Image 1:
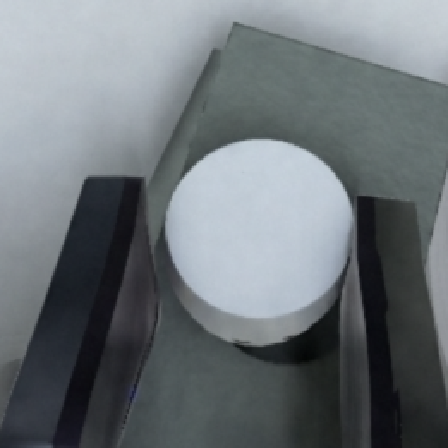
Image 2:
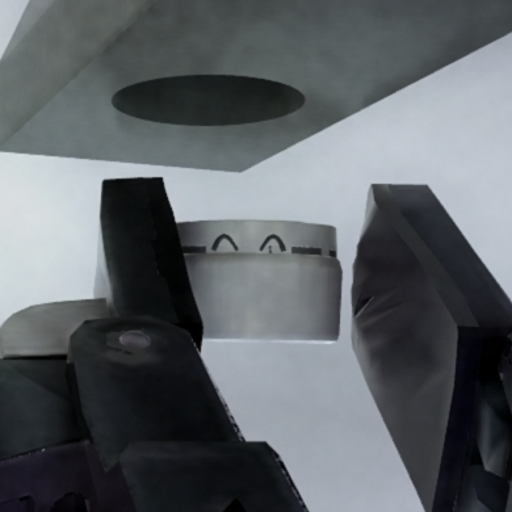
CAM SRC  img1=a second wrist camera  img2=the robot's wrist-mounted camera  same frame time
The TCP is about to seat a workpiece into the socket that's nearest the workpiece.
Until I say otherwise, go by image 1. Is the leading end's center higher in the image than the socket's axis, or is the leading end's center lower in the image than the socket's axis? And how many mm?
1 mm lower

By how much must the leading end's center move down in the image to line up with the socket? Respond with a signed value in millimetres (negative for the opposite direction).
-1

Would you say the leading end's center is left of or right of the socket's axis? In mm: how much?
5 mm left

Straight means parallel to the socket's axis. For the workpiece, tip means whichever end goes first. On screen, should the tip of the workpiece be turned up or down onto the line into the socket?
up

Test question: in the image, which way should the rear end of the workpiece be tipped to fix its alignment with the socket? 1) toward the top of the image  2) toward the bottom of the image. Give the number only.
2
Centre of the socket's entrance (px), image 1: (287, 276)
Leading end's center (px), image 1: (258, 261)
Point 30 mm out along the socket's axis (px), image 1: (305, 224)
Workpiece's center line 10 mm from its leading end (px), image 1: (260, 234)
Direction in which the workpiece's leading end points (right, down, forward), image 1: [-0.11, 0.51, 0.85]
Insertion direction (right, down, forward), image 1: [-0.12, 0.42, 0.90]
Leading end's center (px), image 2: (246, 226)
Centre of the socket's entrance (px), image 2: (207, 101)
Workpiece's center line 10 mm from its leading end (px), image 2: (246, 311)
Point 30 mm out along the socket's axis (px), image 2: (205, 349)
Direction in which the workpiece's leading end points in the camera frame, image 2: [0.02, -1.00, 0.07]
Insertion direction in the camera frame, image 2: [0.03, -0.98, 0.18]
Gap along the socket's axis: 15 mm
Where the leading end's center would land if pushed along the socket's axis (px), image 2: (247, 100)
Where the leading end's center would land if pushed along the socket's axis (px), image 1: (253, 284)
